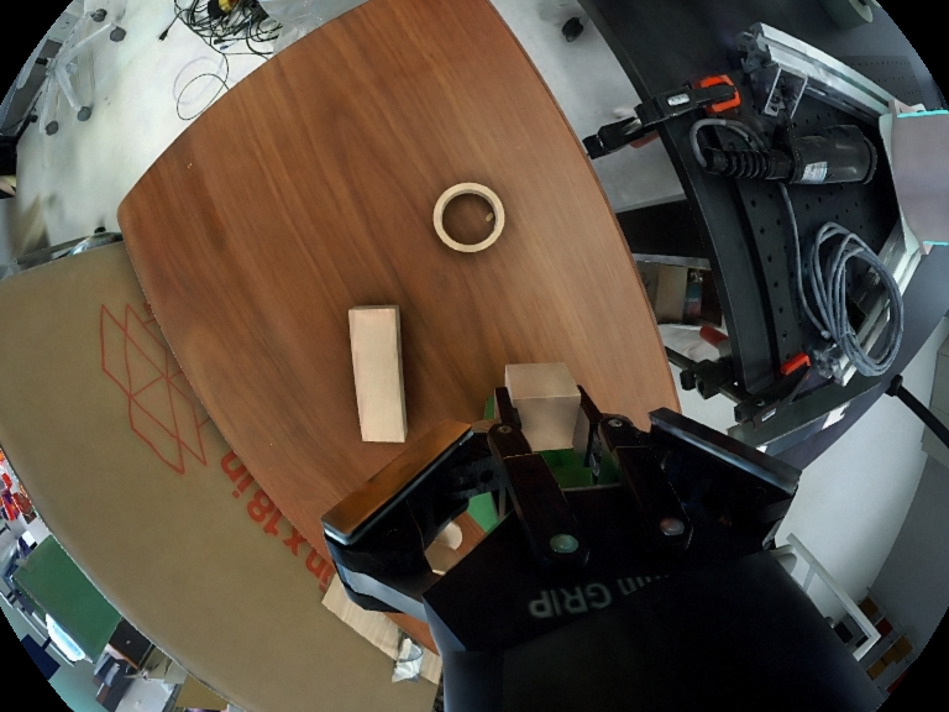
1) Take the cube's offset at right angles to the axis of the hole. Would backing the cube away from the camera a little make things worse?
No
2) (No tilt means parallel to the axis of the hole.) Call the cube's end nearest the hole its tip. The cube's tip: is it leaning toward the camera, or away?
away
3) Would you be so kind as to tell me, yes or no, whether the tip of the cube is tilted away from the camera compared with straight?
Yes
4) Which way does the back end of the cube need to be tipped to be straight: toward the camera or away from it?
The back end needs to be tipped away from the camera.
